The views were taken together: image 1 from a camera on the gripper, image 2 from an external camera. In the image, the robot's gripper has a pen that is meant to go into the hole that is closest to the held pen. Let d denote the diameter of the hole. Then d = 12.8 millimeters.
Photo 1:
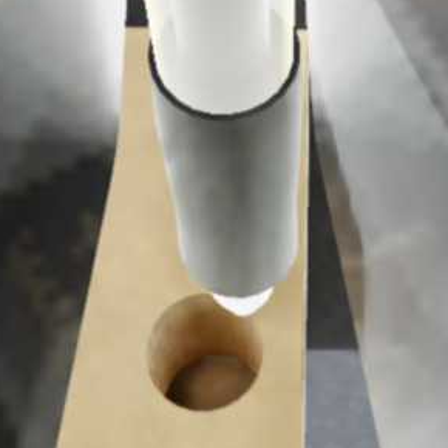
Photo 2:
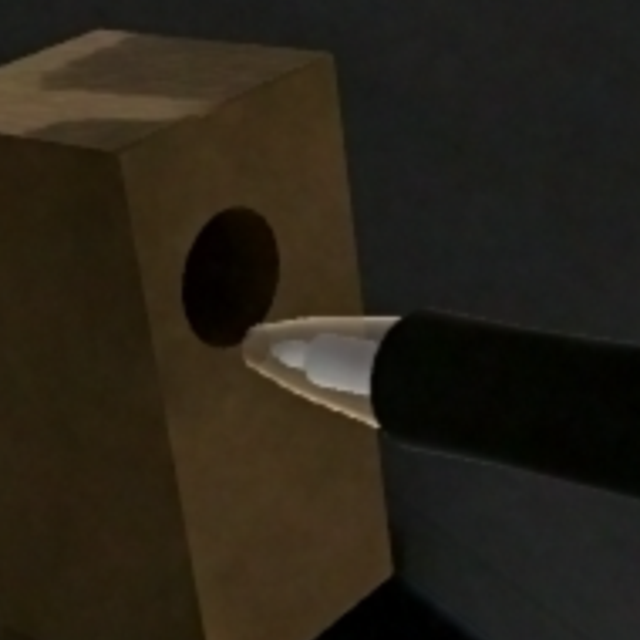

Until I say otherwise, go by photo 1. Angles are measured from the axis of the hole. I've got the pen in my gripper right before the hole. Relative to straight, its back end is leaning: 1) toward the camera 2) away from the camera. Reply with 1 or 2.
1

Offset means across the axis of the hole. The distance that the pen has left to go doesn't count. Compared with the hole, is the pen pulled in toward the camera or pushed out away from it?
Pushed out

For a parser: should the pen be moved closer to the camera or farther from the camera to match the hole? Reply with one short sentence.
It should be moved closer to the camera.

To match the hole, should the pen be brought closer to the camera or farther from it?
Closer

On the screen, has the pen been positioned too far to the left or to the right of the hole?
It has been positioned too far to the right.

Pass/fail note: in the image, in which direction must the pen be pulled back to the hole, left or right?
Left

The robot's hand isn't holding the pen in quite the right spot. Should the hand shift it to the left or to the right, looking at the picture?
It should shift it to the left.
